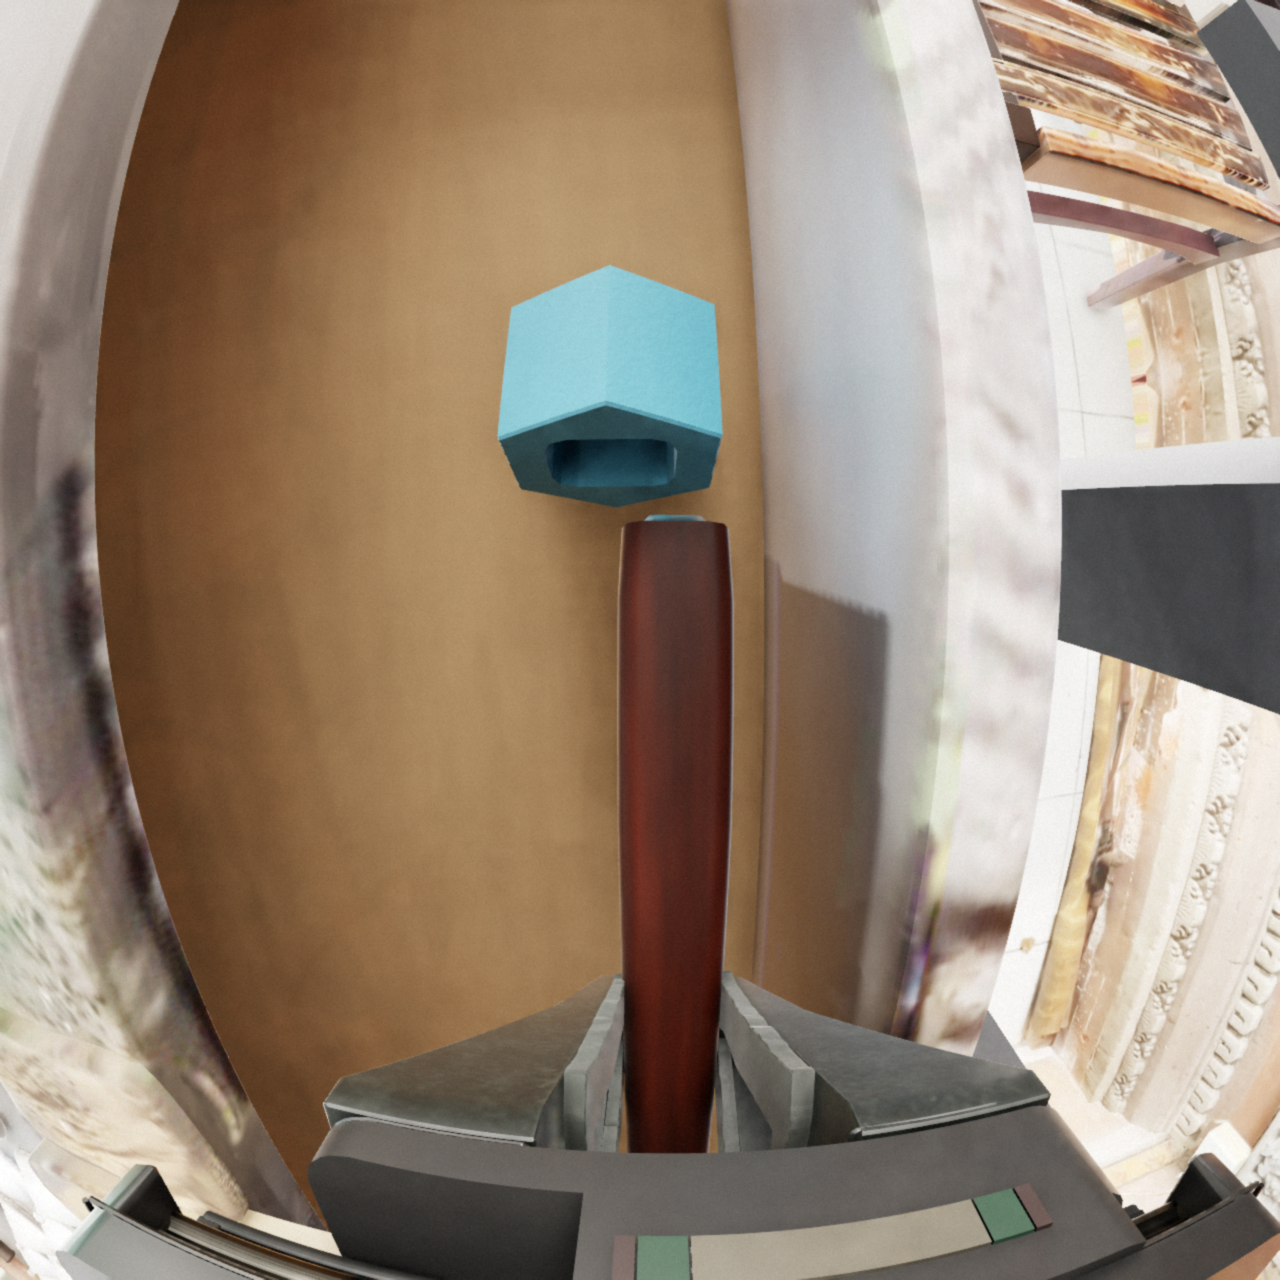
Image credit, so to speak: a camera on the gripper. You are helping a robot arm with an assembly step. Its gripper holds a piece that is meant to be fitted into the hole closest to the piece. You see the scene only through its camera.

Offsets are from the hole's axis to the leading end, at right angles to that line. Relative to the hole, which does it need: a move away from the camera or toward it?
toward
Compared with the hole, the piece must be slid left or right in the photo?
Left
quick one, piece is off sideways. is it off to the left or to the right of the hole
to the right
